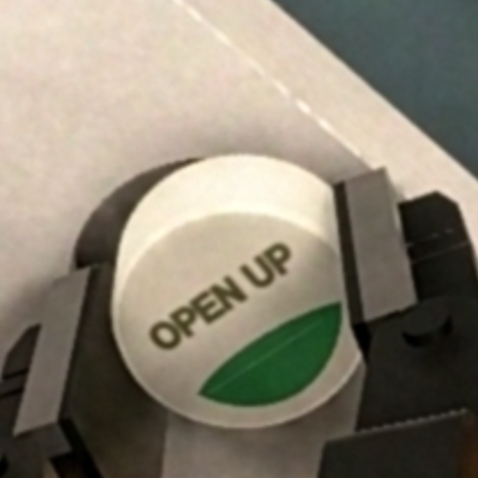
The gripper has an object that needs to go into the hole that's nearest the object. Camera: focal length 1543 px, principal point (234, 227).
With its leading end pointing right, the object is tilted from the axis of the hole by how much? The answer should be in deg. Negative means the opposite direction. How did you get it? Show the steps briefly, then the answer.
Leading end at (242, 268)
10 mm back along its center line: (241, 306)
If it were straight, that would be at (242, 307)
The difference has a component of 1.2 px left
At about 8.26 px/mm, that's 1.2 / 8.26 = 0.1 mm
Its back end leans asin(0.1 / 10) = 1° that way, so its leading end points right
Answer: 1

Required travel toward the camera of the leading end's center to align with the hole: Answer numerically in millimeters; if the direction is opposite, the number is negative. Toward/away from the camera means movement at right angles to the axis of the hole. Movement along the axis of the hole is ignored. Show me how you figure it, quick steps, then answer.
Leading end at (242, 268), hole at (210, 287)
Gap along the axis ≈ 3.4 mm
Pushed straight in, it lands at (242, 255)
Its miss has a component of 32.5 px toward the camera
Scale that way ≈ 6.8 px/mm
Offset = 32.5 / 6.8 = 4.8 mm
Answer: -4.8

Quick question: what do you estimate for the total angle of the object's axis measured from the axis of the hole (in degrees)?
1 degree

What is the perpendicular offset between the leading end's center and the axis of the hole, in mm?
6.3 mm
